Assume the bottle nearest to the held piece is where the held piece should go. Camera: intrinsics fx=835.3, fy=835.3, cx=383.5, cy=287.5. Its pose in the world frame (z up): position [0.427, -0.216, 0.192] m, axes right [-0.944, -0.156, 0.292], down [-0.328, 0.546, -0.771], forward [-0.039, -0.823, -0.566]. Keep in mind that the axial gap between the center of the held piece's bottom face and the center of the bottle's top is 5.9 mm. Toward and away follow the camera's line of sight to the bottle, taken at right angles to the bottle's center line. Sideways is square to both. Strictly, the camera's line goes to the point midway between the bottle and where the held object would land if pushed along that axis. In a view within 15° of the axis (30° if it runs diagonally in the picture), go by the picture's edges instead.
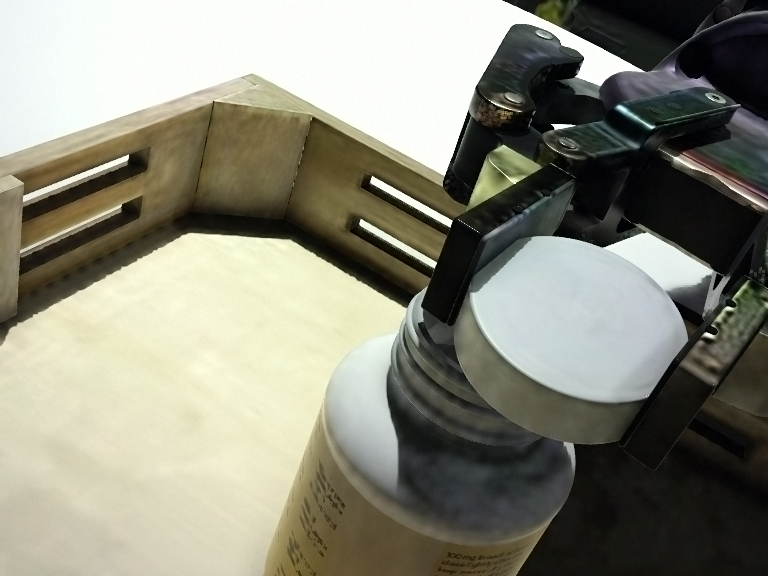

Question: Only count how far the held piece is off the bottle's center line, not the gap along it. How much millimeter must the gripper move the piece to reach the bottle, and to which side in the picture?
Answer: 12.0 mm to the left
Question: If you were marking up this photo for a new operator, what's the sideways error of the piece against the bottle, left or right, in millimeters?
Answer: Right, 12.0 mm
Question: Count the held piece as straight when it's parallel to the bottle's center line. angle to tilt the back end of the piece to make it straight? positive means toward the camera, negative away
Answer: -11°
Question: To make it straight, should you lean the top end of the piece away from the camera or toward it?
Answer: away
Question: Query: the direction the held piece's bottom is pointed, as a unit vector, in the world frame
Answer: [-0.10, -0.17, -0.98]
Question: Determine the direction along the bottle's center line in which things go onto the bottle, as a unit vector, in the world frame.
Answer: [0.00, 0.00, -1.00]
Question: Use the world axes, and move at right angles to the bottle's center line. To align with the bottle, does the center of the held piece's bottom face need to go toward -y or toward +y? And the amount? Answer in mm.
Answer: -y, 8.2 mm
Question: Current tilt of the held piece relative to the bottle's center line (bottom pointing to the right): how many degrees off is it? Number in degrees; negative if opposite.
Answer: +3
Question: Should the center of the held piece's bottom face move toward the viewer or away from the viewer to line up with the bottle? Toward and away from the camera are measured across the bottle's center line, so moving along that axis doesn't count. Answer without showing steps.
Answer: Away
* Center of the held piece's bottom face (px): (558, 353)
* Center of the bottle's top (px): (497, 333)
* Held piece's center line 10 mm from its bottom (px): (576, 317)
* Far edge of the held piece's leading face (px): (588, 290)
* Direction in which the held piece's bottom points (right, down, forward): [-0.17, 0.69, 0.70]
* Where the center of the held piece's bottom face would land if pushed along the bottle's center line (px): (546, 376)
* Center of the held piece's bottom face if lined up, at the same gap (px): (508, 310)
